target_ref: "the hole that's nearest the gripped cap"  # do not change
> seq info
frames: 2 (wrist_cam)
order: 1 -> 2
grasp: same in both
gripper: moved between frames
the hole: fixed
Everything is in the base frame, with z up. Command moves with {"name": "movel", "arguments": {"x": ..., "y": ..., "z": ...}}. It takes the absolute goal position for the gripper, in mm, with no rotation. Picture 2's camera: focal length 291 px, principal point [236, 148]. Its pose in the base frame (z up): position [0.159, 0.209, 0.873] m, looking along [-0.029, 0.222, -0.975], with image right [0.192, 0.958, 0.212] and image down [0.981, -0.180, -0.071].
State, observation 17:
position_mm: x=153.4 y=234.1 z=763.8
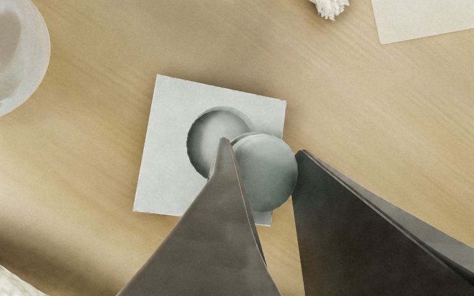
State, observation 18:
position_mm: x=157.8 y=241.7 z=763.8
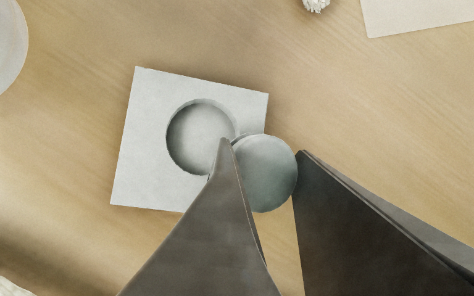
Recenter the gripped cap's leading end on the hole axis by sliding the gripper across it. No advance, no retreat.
{"name": "movel", "arguments": {"x": 140.6, "y": 224.8, "z": 763.8}}
